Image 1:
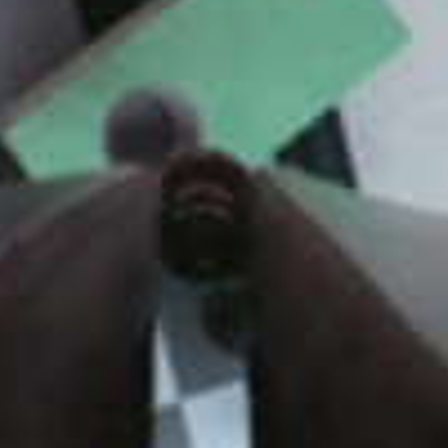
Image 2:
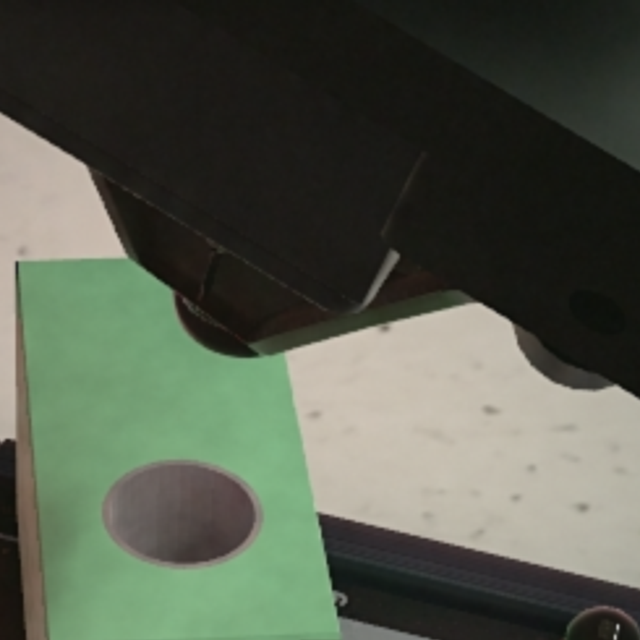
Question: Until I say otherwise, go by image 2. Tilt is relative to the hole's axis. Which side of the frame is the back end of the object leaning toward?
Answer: Left
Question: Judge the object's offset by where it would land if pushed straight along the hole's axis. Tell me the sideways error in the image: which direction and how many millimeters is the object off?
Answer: Right, 4.5 mm
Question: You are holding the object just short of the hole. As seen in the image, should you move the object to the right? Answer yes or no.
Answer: No
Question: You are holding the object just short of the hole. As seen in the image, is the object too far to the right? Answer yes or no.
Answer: Yes
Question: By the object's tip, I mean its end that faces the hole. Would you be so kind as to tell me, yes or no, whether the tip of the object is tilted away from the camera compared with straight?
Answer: Yes
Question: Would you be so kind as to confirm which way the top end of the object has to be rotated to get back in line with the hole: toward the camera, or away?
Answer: Away
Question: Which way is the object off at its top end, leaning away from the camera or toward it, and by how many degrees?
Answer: Toward the camera, 15°
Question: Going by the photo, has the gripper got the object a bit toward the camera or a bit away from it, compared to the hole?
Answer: A bit toward the camera, 2.8 mm.
